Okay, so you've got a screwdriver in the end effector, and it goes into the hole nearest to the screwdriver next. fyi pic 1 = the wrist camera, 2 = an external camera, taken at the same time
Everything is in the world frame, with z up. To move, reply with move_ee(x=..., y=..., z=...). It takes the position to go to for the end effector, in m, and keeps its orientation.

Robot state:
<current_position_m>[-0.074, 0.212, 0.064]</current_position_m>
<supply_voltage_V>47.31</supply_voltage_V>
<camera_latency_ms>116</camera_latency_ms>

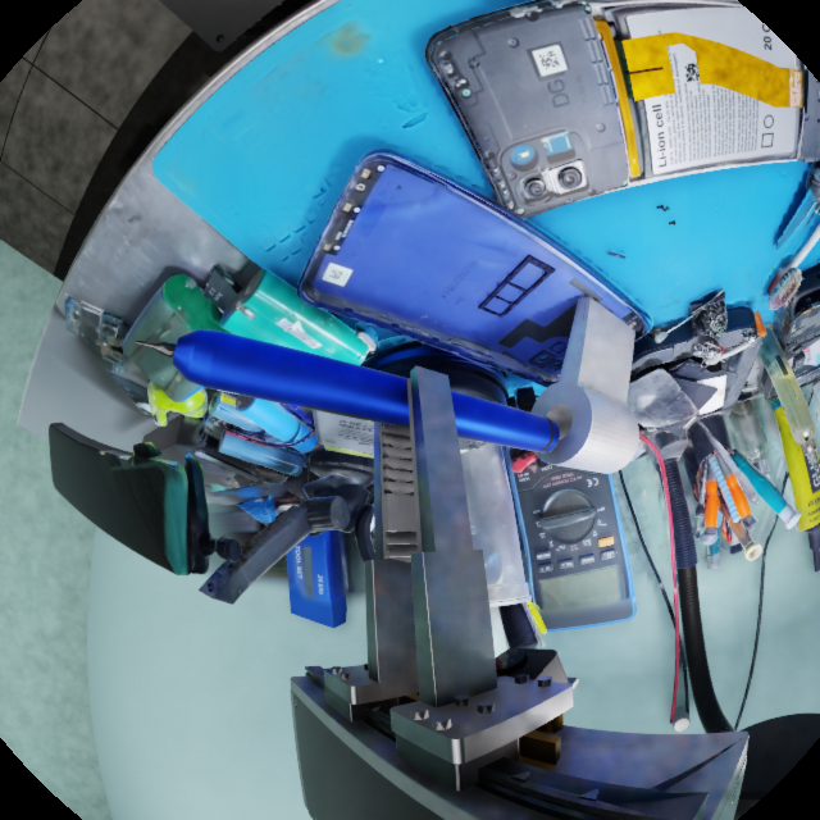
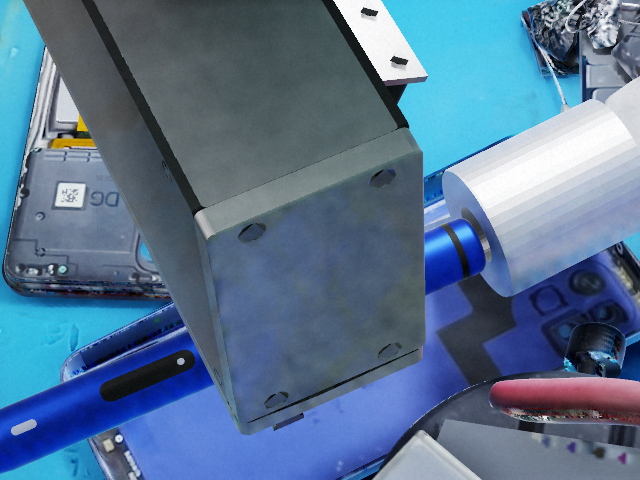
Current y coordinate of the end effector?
0.212

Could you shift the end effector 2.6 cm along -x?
move_ee(x=-0.100, y=0.212, z=0.064)
